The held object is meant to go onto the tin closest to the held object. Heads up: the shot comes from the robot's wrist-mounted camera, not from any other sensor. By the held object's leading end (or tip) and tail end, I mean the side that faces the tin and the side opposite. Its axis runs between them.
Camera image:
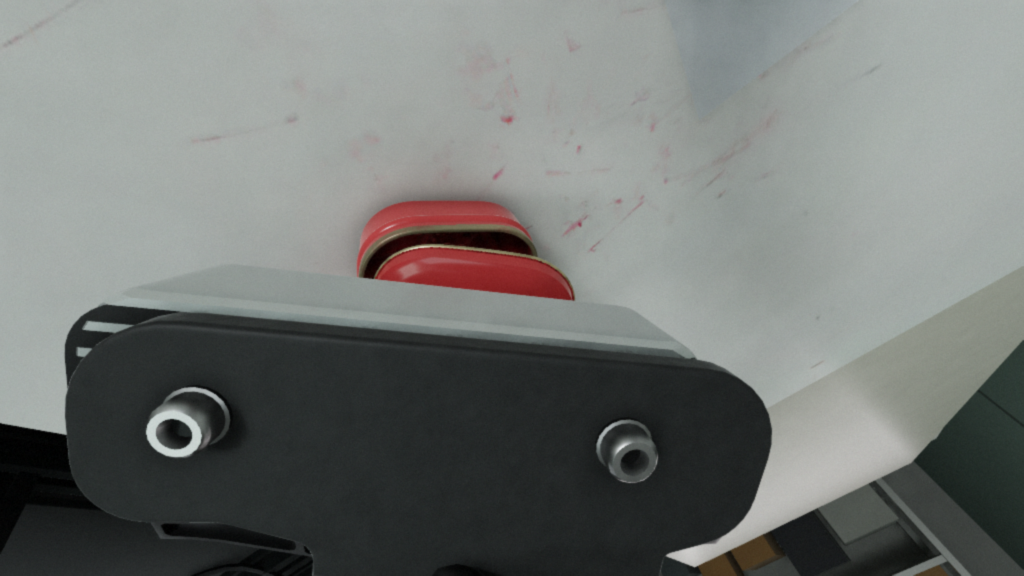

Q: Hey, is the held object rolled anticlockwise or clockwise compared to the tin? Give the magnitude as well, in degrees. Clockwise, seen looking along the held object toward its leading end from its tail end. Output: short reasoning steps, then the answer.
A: Across its leading end, its midline runs from (376, 355) to (553, 370)
Matched to the tin, that would run from (376, 355) to (553, 371)
So it's rolled about 0°
So: 0°
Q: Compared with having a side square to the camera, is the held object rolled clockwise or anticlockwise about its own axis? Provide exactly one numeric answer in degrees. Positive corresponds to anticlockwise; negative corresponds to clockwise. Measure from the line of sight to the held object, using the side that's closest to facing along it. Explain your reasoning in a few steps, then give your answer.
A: Across its leading end, its midline runs from (376, 355) to (553, 370)
Square to the camera, that would run from (376, 358) to (554, 368)
So it's rolled about 2° clockwise
So: -2
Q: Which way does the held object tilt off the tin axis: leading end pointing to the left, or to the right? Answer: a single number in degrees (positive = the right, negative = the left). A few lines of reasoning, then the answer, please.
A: Leading end at (467, 363)
10 mm back along its center line: (465, 379)
If it were straight, that would be at (471, 380)
The difference has a component of 5.6 px to the left
At about 2.16 px/mm, that's 5.6 / 2.16 = 2.6 mm
Its tail end leans asin(2.6 / 10) = 15° that way, so its leading end points to the right
So: 15
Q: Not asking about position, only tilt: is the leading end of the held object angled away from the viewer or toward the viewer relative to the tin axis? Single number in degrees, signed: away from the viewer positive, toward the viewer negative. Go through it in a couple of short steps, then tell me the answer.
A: Leading end at (467, 363)
10 mm back along its center line: (465, 379)
If it were straight, that would be at (471, 380)
The difference has a component of 1.3 px toward the viewer
At about 1.21 px/mm, that's 1.3 / 1.21 = 1.1 mm
Its tail end leans asin(1.1 / 10) = 6° that way, so its leading end points away from the viewer
So: 6
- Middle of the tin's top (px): (448, 336)
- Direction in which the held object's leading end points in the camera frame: [-0.03, -0.63, 0.78]
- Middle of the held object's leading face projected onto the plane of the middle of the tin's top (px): (459, 334)
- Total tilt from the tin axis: 16°
